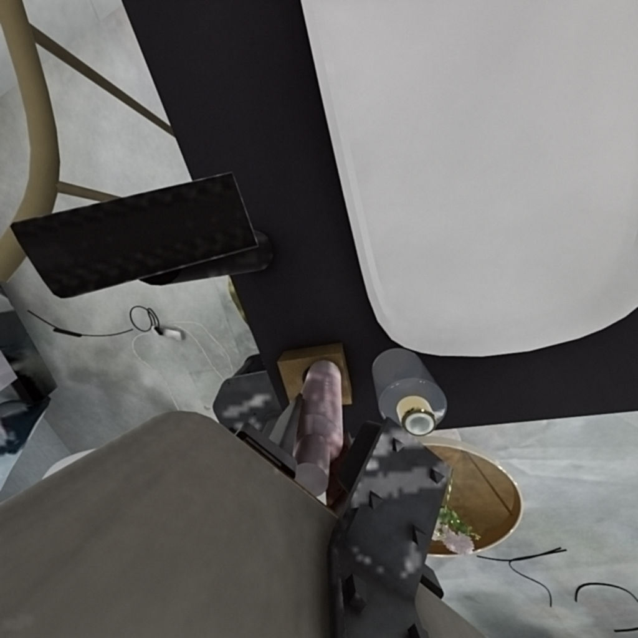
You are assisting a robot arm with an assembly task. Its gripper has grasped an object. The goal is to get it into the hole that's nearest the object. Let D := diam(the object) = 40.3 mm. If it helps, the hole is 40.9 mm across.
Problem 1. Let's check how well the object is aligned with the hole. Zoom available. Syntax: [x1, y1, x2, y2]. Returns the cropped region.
[180, 270, 420, 510]
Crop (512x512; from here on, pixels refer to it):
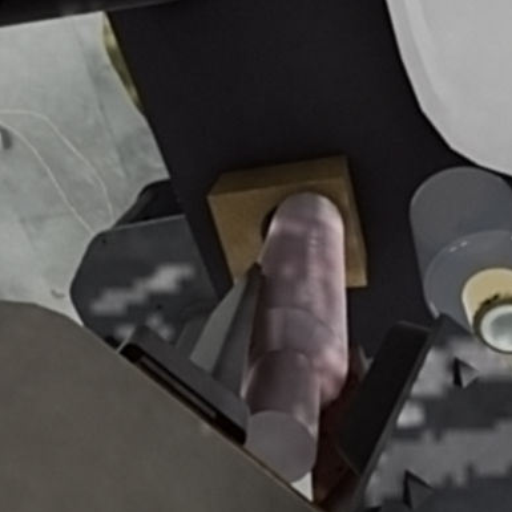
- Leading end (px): [307, 225]
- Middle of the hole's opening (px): [296, 234]
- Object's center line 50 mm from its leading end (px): [301, 268]
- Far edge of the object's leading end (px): [300, 257]
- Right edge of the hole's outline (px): [329, 242]
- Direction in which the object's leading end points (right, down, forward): [0.09, -0.13, 0.99]
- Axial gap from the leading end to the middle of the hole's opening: 5 mm
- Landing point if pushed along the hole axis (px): [308, 220]
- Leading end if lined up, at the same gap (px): [295, 239]

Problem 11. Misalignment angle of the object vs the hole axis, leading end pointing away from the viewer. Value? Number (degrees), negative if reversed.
11

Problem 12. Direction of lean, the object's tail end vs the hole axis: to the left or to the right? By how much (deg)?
Right, 1°

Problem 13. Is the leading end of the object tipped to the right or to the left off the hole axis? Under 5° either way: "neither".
neither

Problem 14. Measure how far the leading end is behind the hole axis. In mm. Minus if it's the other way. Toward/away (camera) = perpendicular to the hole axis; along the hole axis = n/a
-12

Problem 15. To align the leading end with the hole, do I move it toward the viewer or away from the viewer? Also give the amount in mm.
Away, 12 mm
